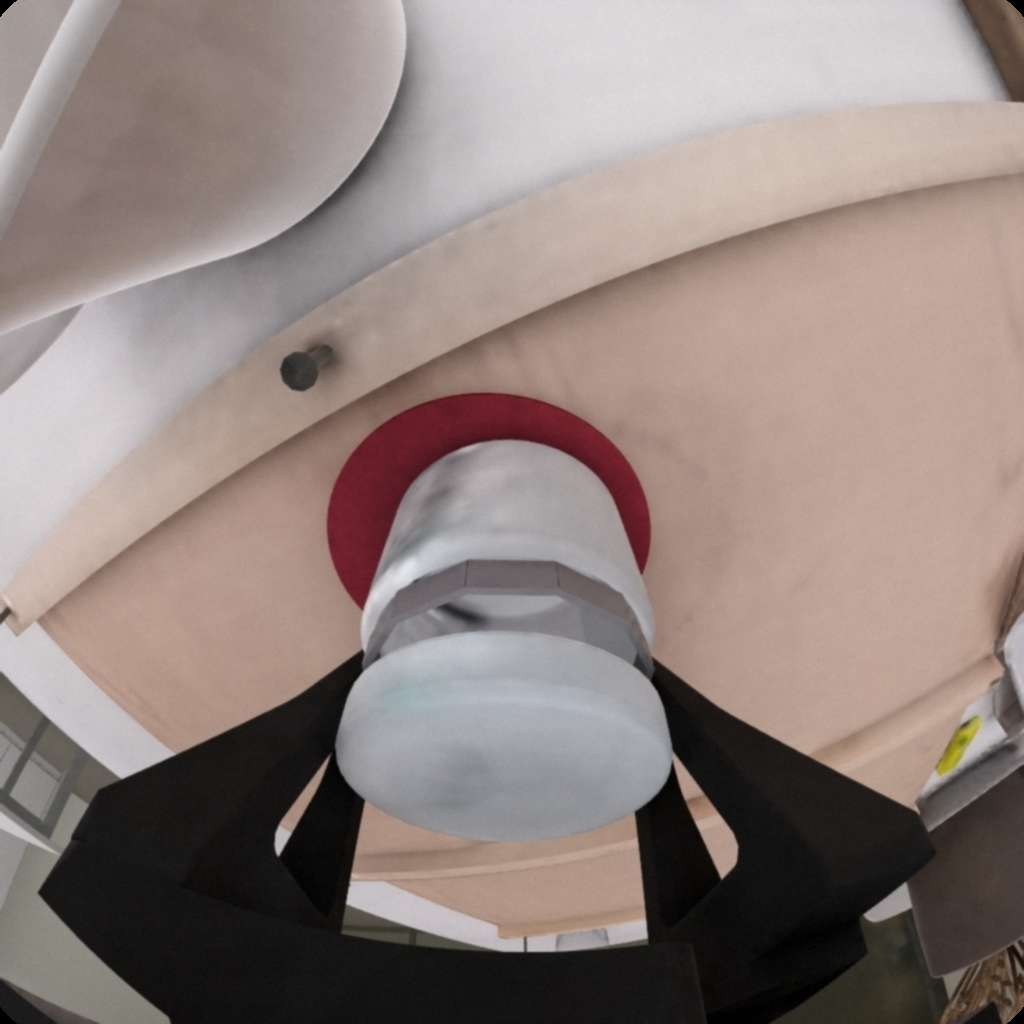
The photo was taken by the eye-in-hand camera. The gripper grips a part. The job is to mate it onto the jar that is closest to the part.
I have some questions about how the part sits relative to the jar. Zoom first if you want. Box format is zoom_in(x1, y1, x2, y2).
zoom_in(310, 420, 780, 890)
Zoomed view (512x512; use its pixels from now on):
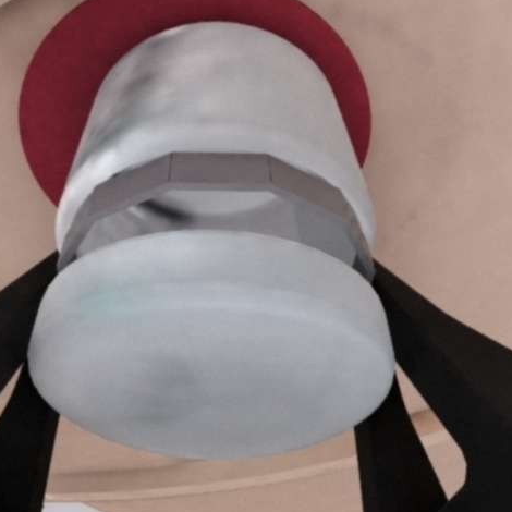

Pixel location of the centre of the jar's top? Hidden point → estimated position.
[216, 299]

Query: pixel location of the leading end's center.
[211, 348]

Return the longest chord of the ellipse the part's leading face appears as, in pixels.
345 px

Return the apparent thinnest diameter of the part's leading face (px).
188 px

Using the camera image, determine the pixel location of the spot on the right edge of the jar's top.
[372, 294]

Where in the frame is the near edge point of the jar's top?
[216, 178]

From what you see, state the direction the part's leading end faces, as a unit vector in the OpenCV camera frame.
[0.01, -0.52, 0.85]

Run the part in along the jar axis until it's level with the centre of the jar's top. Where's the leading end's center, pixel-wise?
[211, 326]

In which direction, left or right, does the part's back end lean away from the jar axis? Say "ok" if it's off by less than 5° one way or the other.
ok

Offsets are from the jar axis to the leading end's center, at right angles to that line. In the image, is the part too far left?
Yes

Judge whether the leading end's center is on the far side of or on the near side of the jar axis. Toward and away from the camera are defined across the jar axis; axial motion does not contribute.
far side

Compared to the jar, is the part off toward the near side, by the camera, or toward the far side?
Toward the far side, 8.1 mm.

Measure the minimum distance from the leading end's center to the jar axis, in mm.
8.2 mm
